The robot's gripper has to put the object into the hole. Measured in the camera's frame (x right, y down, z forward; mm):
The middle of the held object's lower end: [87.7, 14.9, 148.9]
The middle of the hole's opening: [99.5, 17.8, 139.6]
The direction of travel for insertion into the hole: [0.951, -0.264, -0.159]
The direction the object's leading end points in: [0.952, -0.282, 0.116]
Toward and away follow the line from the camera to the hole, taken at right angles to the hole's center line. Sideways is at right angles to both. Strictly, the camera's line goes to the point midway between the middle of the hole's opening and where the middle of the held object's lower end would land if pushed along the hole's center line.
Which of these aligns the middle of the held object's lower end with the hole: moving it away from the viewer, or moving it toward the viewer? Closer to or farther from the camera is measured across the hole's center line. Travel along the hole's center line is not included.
toward

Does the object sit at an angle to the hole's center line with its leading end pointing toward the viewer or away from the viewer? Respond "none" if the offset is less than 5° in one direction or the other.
away

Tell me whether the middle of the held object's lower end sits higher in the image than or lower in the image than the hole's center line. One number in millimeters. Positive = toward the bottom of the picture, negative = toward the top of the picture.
-8

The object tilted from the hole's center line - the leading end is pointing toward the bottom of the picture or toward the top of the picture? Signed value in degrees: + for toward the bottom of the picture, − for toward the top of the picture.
-5
